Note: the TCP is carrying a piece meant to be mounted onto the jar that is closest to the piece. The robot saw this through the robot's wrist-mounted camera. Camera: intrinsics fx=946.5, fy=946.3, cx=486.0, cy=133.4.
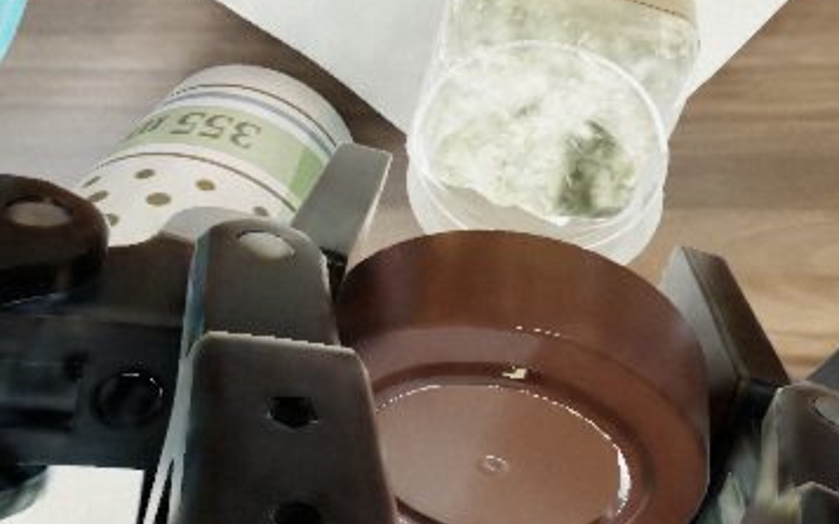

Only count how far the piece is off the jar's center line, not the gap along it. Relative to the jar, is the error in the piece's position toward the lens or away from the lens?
Toward the lens

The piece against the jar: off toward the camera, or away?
toward the camera

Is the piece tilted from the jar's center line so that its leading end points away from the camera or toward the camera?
toward

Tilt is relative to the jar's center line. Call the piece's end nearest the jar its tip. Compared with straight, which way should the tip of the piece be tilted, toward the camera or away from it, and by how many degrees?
Away from the camera, 2°

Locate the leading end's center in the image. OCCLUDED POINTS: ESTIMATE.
(507, 371)

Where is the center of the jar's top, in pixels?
(533, 195)

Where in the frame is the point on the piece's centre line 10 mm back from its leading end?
(495, 446)

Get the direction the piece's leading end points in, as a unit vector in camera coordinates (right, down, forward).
[0.14, -0.60, 0.79]

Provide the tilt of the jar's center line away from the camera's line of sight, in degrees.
39

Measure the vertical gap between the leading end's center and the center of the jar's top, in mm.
36.1

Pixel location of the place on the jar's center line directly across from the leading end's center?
(506, 387)

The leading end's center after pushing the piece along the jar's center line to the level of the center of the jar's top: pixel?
(534, 181)
